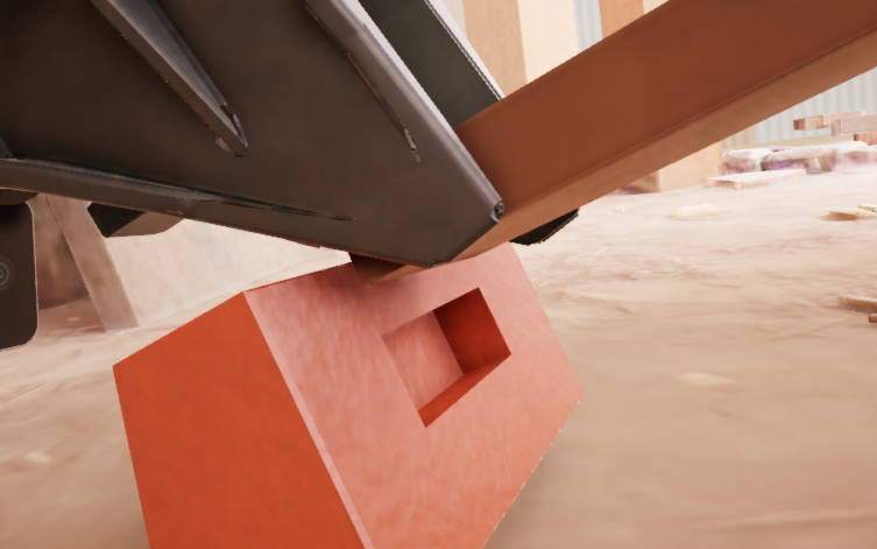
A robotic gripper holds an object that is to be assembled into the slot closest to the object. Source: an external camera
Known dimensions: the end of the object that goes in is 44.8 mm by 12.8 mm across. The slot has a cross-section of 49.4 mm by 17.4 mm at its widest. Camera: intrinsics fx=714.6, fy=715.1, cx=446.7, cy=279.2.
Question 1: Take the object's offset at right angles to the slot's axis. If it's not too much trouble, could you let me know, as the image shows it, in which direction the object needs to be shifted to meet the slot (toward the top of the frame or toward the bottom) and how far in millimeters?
Toward the bottom of the frame, 21.8 mm
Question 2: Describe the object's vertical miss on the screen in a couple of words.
Too far up
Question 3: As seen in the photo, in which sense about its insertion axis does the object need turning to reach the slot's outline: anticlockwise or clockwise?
anticlockwise
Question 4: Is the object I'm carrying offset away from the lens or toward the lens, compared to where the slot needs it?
It's offset toward the lens.
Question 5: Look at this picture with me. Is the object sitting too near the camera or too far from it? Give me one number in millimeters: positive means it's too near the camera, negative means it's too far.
+21.5 mm
